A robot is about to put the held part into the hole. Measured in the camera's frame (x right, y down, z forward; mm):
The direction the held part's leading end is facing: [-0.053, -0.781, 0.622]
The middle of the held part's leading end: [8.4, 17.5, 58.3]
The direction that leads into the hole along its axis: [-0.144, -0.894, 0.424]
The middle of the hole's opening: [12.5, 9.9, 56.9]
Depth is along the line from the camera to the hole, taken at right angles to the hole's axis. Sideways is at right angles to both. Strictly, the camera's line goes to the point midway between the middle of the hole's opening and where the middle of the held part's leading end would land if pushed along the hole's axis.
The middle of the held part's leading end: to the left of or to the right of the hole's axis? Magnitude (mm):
5.9 mm left
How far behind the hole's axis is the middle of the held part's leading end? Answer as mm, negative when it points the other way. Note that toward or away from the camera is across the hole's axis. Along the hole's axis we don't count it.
3.4
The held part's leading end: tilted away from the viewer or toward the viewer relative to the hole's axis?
Away
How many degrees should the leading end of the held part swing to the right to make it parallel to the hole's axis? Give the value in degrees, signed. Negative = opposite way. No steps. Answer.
-2
